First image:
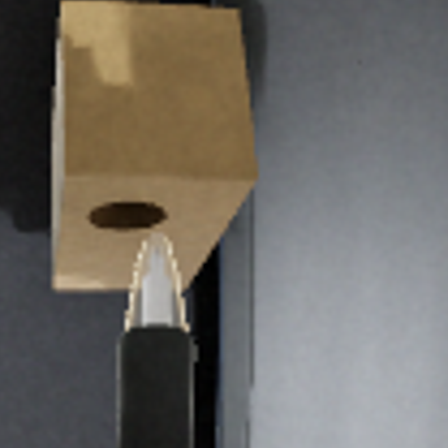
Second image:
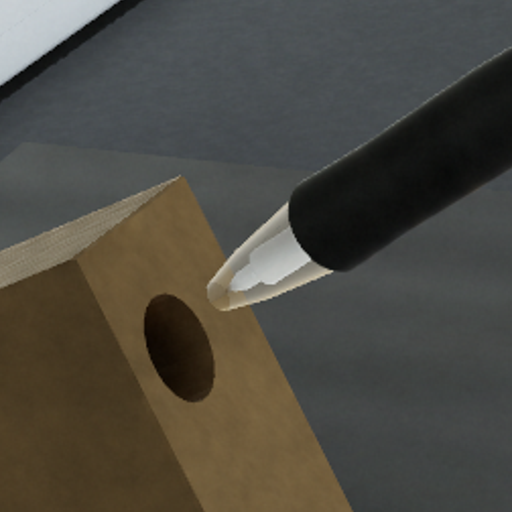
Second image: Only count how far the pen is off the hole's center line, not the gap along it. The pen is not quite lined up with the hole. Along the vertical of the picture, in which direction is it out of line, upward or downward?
Upward
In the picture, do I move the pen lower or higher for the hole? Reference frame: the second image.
Move it lower in the picture.
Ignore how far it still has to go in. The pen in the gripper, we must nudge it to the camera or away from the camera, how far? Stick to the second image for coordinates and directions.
To the camera, 3.5 mm.
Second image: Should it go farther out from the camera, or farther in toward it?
Farther in toward the camera, 3.5 mm.
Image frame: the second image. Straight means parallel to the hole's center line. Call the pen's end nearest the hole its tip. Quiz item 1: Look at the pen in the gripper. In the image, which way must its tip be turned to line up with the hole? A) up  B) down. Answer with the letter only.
A
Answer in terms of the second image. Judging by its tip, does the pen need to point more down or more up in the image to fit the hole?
up
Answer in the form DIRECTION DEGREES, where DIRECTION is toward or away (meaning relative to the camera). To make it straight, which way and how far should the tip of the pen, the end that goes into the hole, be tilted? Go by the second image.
toward 5
